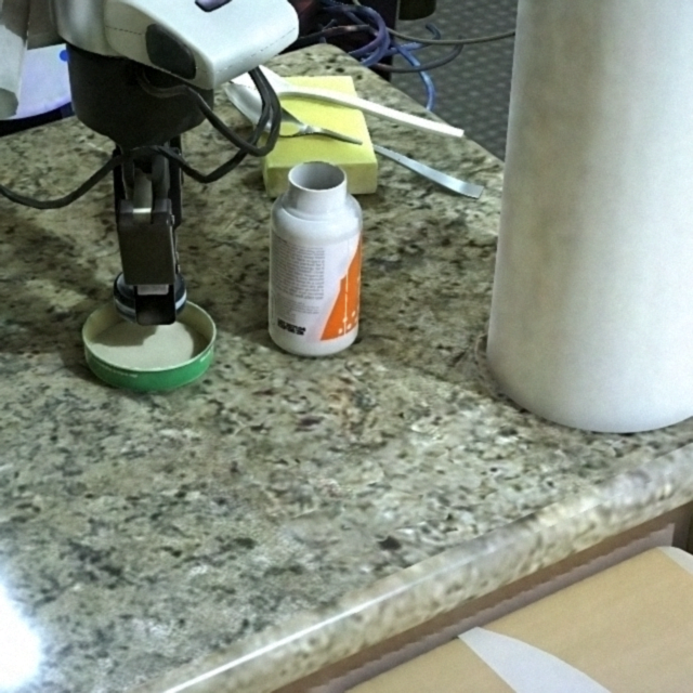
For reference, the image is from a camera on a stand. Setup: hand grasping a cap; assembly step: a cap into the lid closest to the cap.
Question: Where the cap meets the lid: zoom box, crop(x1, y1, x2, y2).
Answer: crop(20, 180, 280, 440)
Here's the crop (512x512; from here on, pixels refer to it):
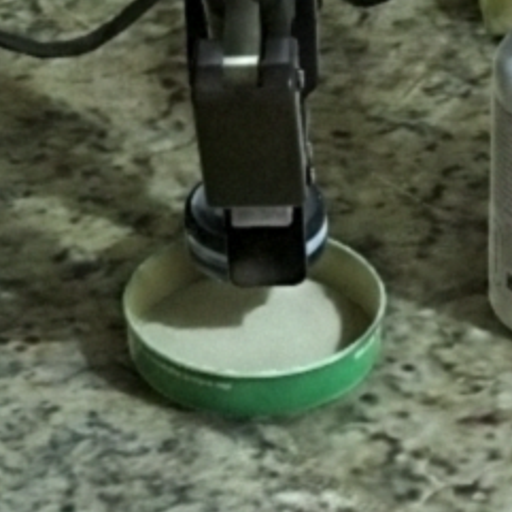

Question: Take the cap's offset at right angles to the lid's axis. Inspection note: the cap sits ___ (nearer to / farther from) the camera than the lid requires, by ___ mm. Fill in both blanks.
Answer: Farther from, 22.3 mm

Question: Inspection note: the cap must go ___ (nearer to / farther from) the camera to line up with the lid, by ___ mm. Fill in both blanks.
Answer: Nearer to, 22.3 mm

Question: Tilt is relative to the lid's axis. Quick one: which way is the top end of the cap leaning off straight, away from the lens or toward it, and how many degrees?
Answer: Toward the lens, 4°

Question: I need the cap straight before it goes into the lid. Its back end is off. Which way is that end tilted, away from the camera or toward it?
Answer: Toward the camera.
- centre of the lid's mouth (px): [254, 298]
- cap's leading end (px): [256, 242]
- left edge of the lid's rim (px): [127, 300]
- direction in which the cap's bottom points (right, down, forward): [-0.01, 0.78, 0.63]
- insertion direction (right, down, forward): [-0.03, 0.82, 0.57]
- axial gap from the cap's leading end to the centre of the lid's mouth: 3.7 mm
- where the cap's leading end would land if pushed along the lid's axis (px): [257, 253]
